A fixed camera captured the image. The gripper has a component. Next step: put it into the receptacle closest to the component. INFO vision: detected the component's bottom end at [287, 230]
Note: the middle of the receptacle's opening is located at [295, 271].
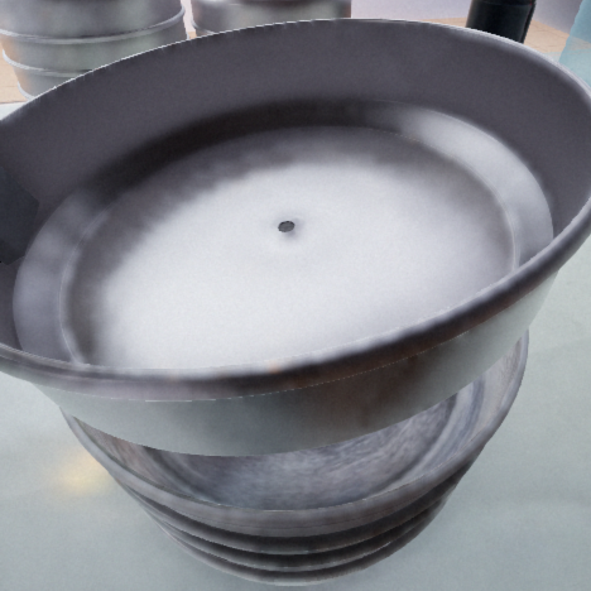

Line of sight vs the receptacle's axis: 46 degrees
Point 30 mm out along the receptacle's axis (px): [292, 199]
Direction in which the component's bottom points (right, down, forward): [0.10, 0.71, 0.69]
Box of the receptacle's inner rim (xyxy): [54, 161, 521, 509]
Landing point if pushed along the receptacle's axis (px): [288, 272]
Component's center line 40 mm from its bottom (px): [261, 107]
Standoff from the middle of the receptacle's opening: 18.4 mm
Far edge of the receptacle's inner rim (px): [289, 160]
